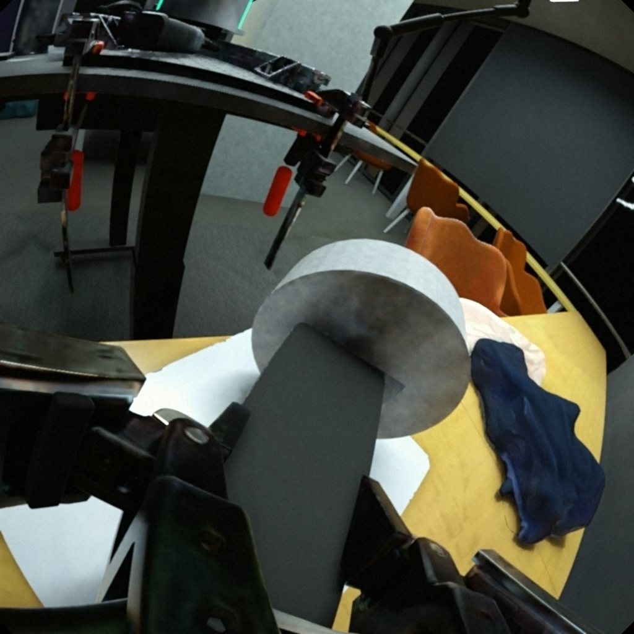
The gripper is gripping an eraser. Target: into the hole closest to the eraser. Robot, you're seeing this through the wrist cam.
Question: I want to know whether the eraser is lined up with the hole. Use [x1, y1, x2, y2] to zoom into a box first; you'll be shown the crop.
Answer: [110, 230, 480, 600]
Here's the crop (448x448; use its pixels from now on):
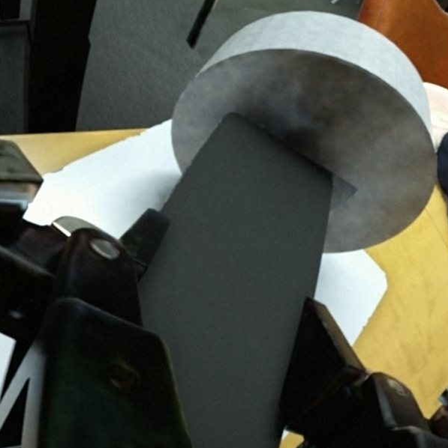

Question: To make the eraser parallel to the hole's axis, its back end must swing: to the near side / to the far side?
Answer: far side

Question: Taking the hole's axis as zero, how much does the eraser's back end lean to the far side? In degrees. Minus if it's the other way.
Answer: -7

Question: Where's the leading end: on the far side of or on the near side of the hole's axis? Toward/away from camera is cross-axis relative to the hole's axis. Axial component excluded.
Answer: near side

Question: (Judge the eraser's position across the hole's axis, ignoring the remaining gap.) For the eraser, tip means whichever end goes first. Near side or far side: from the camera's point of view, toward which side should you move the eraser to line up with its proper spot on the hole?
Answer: Far side

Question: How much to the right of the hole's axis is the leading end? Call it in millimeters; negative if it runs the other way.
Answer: -13.8

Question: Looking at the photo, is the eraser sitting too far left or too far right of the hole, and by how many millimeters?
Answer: Too far left, 13.8 mm

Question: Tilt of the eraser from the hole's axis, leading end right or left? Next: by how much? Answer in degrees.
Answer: 1° left

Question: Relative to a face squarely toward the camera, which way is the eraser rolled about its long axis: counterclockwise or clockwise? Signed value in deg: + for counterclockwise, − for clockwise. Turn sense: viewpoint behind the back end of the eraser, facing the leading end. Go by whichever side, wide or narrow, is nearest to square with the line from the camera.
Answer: -15
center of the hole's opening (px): (295, 176)
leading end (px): (267, 160)
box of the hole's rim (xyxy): [233, 126, 360, 217]
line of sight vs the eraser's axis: 39°
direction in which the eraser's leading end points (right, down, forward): [0.27, -0.47, 0.84]
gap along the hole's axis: 9.2 mm
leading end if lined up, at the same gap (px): (291, 190)
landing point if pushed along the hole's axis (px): (273, 146)
